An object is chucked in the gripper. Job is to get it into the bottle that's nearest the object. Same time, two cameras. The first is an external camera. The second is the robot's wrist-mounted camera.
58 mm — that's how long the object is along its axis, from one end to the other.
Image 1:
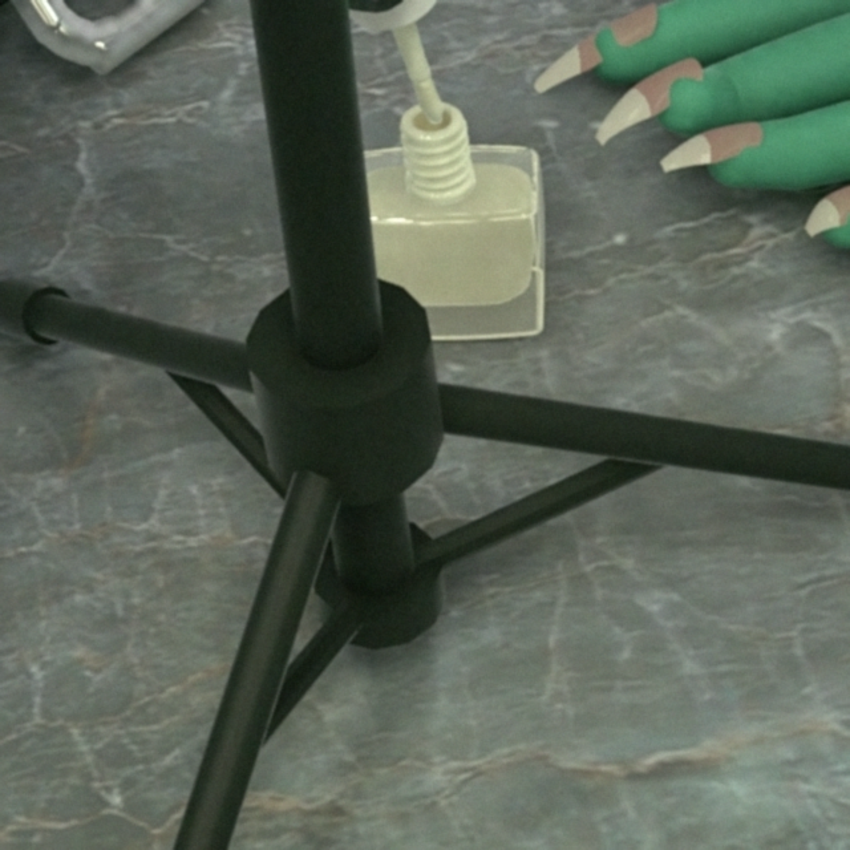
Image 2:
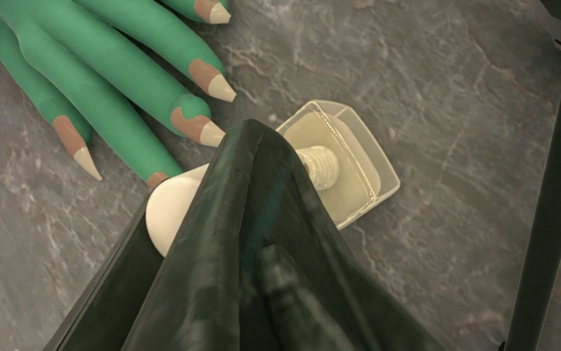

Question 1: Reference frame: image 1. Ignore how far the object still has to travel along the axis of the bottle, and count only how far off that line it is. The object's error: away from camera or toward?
Toward the camera.
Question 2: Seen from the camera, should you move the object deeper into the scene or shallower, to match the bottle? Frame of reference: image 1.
Deeper
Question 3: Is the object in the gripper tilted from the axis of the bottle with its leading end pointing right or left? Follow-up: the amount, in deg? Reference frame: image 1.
right, 9.7°
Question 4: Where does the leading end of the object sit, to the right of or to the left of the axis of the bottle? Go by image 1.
right
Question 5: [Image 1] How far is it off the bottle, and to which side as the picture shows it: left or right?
0.7 mm to the right
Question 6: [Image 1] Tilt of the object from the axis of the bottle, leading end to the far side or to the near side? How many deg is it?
near side, 1.2°
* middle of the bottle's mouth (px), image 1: [431, 119]
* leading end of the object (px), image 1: [435, 120]
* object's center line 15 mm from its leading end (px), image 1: [413, 54]
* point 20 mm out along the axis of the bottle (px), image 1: [421, 31]
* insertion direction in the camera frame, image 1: [0.09, 0.67, 0.74]
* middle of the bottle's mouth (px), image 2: [297, 172]
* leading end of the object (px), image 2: [301, 159]
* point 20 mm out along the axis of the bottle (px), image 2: [261, 177]
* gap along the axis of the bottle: 3.7 mm
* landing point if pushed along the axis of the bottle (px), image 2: [307, 159]
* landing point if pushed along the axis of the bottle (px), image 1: [437, 135]
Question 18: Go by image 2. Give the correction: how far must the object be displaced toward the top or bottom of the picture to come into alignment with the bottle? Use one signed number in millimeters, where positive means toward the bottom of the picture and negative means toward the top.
+3.1 mm
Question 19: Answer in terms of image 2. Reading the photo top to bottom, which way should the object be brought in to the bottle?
Toward the bottom
